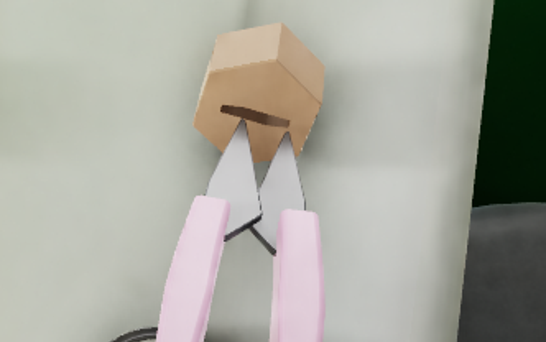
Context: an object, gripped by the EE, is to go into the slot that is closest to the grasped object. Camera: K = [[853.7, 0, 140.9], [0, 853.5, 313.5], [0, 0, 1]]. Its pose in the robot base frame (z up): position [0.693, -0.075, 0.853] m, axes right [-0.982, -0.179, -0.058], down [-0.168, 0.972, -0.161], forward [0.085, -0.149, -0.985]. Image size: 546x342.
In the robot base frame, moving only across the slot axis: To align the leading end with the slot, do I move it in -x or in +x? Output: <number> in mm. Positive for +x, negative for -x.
2
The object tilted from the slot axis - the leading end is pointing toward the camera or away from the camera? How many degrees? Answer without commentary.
away, 7°
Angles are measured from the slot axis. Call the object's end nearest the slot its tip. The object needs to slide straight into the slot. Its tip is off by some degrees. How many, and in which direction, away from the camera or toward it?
7 degrees, away from the camera.
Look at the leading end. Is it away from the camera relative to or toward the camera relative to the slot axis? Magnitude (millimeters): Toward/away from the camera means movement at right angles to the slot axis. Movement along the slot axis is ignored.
0 mm
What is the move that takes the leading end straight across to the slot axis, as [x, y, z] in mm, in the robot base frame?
[2.3, 0.0, 0.0]
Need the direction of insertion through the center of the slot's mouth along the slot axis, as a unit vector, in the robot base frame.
[0.00, -0.84, -0.54]
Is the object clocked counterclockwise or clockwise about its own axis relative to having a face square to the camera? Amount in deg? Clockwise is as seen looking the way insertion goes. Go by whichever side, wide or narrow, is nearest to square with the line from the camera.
clockwise, 11°
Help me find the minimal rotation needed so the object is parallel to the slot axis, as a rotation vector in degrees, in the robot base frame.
[-7, 0, 0]
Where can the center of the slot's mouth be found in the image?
(255,116)
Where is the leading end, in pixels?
(265,127)
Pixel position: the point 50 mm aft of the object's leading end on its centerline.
(244,281)
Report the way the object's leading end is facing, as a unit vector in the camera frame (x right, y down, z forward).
[0.17, -0.65, 0.74]
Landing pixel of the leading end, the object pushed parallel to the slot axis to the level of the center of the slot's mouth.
(266,118)
